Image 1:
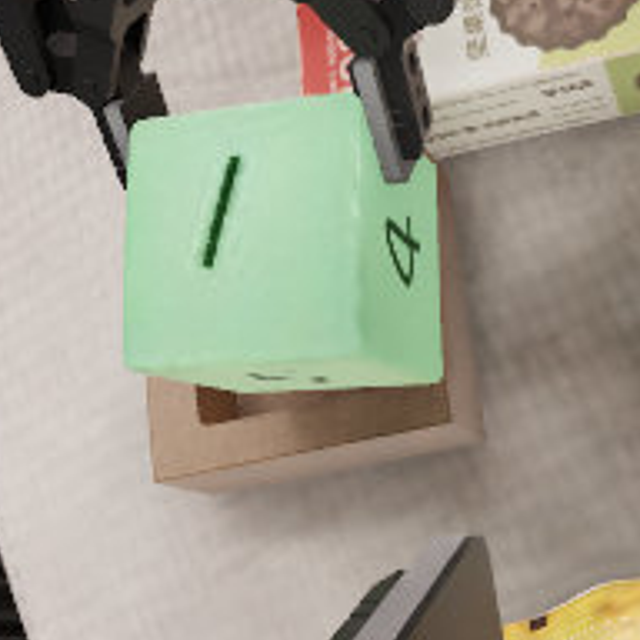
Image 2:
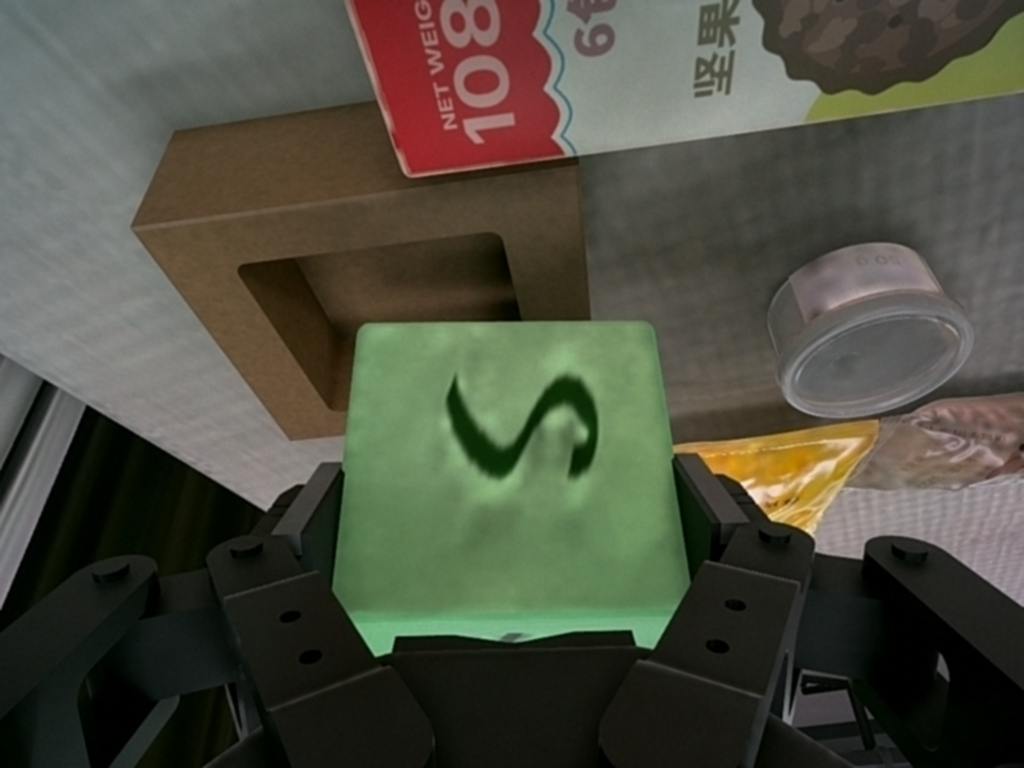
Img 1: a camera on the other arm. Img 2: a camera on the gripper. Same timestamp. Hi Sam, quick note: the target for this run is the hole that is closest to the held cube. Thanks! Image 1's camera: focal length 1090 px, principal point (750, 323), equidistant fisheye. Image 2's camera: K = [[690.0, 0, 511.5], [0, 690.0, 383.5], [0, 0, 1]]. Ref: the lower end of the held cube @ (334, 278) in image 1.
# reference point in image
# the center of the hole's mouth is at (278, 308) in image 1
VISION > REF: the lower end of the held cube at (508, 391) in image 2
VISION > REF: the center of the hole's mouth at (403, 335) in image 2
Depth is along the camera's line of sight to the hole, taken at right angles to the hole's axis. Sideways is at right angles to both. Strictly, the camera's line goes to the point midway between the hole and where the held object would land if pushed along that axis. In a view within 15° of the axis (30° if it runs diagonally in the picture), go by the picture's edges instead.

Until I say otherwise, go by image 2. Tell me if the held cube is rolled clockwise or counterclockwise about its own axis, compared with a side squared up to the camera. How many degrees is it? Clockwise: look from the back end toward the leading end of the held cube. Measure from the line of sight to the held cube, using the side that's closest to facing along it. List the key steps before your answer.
Across its leading end, its midline runs from (379, 393) to (635, 390)
Square to the camera, that would run from (380, 394) to (636, 388)
So it's rolled about 1° clockwise
Answer: Clockwise, 1 deg
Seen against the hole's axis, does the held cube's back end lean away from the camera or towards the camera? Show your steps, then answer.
Leading end at (508, 391)
50 mm back along its center line: (512, 568)
If it were straight, that would be at (514, 561)
The difference has a component of 8.4 px away from the camera
At about 1.68 px/mm, that's 8.4 / 1.68 = 5.0 mm
Its back end leans asin(5.0 / 50) = 6° that way, so its leading end points towards the camera
Answer: Away
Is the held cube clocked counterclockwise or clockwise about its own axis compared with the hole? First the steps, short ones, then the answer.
Across its leading end, its midline runs from (379, 393) to (635, 390)
Matched to the hole, that would run from (384, 403) to (637, 379)
So it's rolled about 9° clockwise
Answer: Clockwise
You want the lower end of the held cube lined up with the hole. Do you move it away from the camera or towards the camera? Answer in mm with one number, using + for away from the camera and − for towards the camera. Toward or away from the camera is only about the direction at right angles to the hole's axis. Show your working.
Image 2: leading end at (508, 391), hole at (403, 335)
Image 1: leading end at (334, 278), hole at (278, 308)
Let g be the gap along the axis, d the offset away from image 2's camera, and s the offset to the right in image 2
s ≈ 30.9 mm
In image 2 it looks 12.9 mm out along the axis: 0.76 g + 0.65 d - 0.06 s = 12.9
In image 1 it looks -17.0 mm across the axis (down is positive): 0.9 d - 0.44 s = -17.0
Solving: g = 22.6 mm, d = -3.8 mm
Answer: +3.8
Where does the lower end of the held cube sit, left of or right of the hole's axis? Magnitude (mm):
Right, 30.9 mm
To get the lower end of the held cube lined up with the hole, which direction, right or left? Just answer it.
Left
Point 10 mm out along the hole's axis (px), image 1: (265, 300)
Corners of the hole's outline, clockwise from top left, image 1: (183, 237), (366, 188), (388, 387), (195, 428)
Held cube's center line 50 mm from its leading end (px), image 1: (264, 245)
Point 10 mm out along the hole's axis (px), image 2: (400, 361)
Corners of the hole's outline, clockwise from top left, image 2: (233, 265), (506, 229), (537, 390), (326, 413)
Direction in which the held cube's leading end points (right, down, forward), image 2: [-0.02, -0.85, 0.52]
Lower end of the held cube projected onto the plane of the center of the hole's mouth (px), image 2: (506, 330)
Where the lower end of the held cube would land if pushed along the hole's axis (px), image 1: (361, 297)
